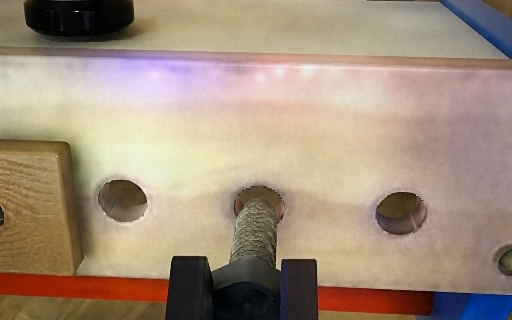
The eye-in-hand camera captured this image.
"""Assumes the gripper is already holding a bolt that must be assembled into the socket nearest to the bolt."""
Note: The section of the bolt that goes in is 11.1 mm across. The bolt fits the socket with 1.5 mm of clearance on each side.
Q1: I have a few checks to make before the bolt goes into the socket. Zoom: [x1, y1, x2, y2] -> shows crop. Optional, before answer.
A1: [170, 170, 310, 310]
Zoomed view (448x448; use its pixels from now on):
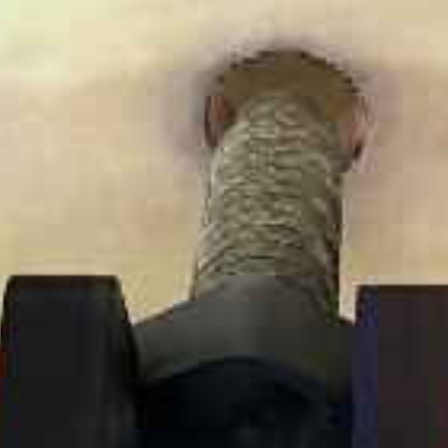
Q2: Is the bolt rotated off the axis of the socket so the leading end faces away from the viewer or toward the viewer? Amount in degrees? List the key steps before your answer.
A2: If it were straight, the bolt would be seen about 29° from end-on
It's seen about 27° from end-on
Its tail end leans 29 - 27 = 2° toward the viewer, so its leading end points away from the viewer
So: 2° away
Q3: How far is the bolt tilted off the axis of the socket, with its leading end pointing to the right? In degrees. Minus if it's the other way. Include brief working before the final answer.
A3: Leading end at (282, 127)
30 mm back along its center line: (264, 305)
If it were straight, that would be at (258, 318)
The difference has a component of 4.4 px to the right
At about 13.25 px/mm, that's 4.4 / 13.25 = 0.3 mm
Its tail end leans asin(0.3 / 30) = 1° that way, so its leading end points to the left
So: -1
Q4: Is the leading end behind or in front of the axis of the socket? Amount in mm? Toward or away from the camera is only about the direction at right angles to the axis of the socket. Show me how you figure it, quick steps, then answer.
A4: Leading end at (282, 127), socket at (285, 122)
Gap along the axis ≈ 1.8 mm
Pushed straight in, it lands at (283, 118)
Its miss has a component of 4.0 px toward the viewer
Scale that way ≈ 9.71 px/mm
Offset = 4.0 / 9.71 = 0.4 mm
So: 0.4 mm in front
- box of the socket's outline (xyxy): [207, 53, 363, 190]
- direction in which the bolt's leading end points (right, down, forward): [0.05, -0.37, 0.93]
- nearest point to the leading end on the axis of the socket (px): (284, 131)
